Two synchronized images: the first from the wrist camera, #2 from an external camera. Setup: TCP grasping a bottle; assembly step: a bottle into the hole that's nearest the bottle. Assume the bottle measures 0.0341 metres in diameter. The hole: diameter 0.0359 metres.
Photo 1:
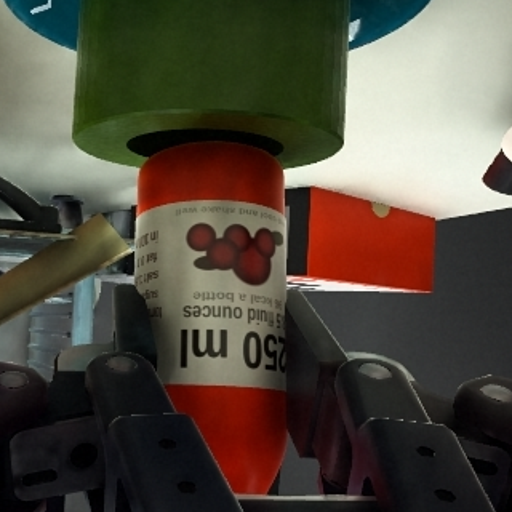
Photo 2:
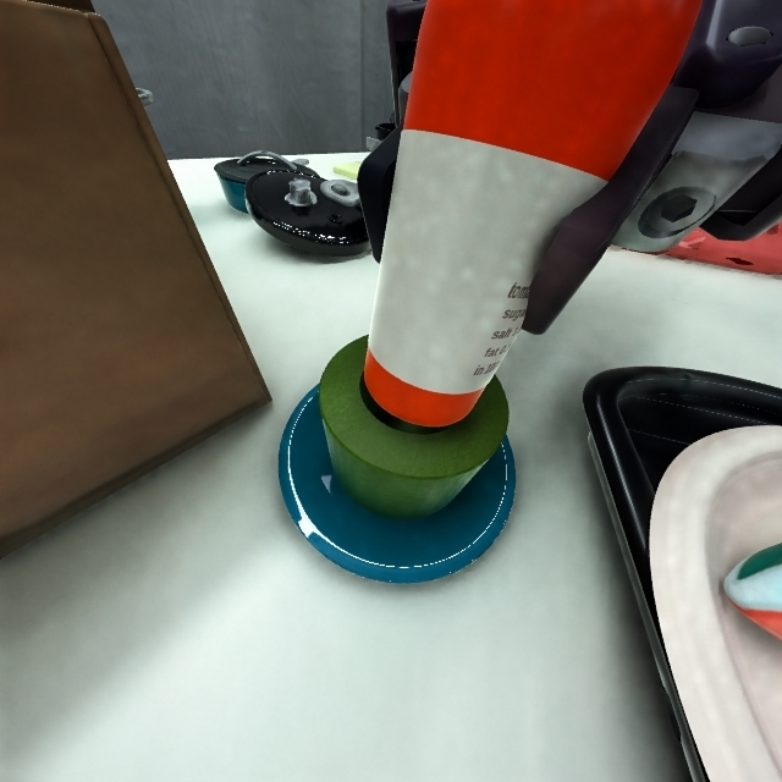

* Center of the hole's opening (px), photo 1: (203, 148)
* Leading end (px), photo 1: (210, 164)
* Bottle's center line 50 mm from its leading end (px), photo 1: (208, 377)
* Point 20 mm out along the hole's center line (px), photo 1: (199, 234)
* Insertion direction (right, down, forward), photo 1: [0.06, -1.00, 0.03]
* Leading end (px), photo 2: (417, 388)
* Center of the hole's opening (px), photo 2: (415, 385)
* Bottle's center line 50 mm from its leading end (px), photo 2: (492, 181)
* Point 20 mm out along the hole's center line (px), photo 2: (427, 336)
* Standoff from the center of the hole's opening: 2.9 mm
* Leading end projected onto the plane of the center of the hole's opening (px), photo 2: (415, 394)
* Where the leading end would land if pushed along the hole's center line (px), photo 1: (210, 151)

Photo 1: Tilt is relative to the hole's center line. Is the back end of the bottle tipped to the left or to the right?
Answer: right

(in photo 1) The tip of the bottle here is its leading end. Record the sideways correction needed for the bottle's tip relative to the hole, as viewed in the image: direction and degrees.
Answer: Right, 2.3°

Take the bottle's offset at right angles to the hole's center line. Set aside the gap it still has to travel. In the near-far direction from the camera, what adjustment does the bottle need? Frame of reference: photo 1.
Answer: Move it nearer the camera.

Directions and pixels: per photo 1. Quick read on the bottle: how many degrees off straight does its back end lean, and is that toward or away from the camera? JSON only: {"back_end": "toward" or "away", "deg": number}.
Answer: {"back_end": "toward", "deg": 9.6}

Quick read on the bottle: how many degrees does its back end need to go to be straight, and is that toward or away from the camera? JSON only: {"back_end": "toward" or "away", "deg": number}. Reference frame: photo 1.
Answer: {"back_end": "away", "deg": 9.6}

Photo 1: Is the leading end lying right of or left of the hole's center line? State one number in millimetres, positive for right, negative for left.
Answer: 1.6

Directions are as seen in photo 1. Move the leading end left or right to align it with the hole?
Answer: Left

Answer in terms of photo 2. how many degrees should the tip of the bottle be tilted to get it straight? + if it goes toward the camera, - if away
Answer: -8.9°

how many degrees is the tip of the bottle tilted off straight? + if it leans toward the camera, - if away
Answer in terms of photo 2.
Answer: +8.9°
